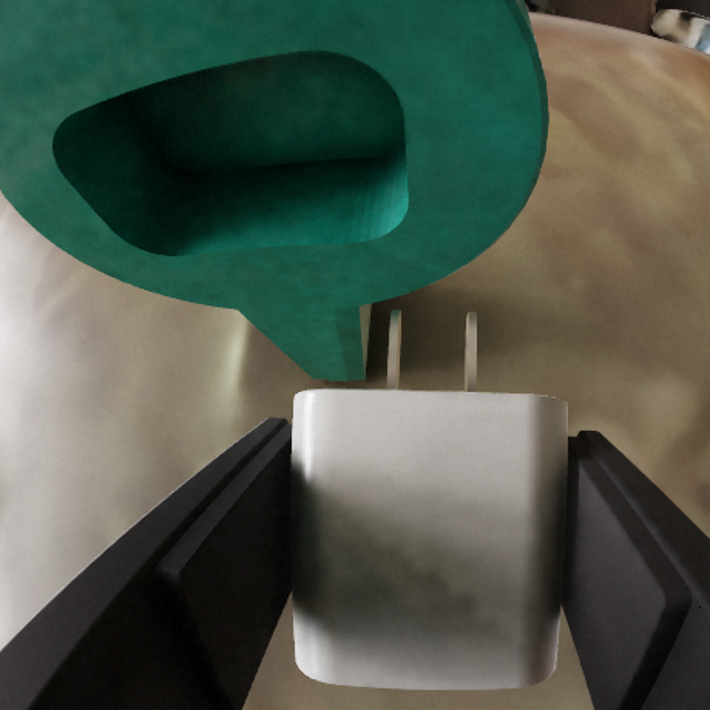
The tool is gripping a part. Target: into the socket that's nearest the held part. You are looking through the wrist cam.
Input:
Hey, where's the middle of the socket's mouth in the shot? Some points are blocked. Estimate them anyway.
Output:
(222, 177)

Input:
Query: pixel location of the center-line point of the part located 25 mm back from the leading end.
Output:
(429, 460)

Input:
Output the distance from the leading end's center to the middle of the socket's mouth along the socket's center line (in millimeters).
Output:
5

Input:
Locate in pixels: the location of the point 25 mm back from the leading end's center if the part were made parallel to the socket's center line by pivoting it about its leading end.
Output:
(430, 458)

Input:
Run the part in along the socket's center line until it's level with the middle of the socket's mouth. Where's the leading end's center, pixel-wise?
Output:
(434, 288)

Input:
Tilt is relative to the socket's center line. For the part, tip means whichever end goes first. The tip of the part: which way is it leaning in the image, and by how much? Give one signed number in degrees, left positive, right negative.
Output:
1.9°

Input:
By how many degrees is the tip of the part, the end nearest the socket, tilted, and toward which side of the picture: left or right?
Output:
1.9° to the left

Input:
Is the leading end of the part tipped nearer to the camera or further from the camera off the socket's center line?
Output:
nearer

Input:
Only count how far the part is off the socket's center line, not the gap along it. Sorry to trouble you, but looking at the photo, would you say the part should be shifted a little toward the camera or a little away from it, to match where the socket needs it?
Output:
toward

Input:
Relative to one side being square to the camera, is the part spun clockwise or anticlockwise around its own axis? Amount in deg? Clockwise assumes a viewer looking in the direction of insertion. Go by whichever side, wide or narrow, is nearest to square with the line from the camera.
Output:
0.3° anticlockwise
